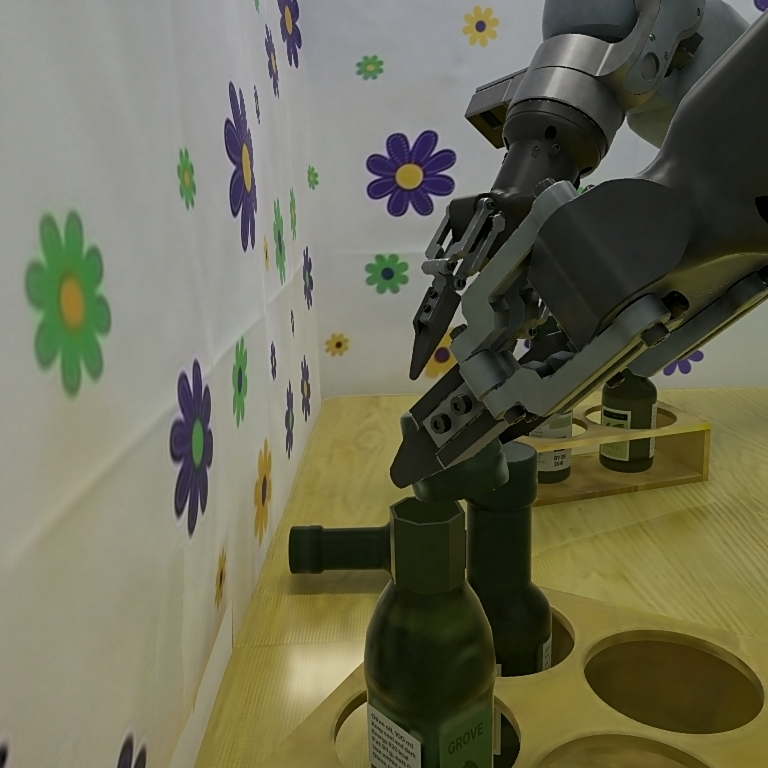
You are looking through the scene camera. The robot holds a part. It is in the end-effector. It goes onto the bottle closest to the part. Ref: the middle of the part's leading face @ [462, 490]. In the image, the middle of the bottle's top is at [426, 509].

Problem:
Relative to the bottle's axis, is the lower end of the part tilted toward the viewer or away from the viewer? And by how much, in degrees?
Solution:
10° toward
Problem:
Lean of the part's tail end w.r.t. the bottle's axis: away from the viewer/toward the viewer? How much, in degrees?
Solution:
10° away
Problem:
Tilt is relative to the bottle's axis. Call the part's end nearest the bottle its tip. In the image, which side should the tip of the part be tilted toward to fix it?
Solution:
Left
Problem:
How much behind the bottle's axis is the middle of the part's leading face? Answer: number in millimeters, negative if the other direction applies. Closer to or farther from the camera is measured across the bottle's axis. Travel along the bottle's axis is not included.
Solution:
-9
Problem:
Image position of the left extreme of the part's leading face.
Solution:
[416, 500]
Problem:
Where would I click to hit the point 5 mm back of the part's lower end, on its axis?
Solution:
[459, 475]
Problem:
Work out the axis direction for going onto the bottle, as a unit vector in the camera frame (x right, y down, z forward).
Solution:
[0.03, 0.97, 0.25]
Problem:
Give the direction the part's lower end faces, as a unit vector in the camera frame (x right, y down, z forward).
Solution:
[0.22, 0.97, 0.06]
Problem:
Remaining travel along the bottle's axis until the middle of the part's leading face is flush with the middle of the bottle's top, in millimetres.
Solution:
11 mm
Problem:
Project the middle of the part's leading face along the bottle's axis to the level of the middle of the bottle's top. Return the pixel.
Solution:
[462, 520]
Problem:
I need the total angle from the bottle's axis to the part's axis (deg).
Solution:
15
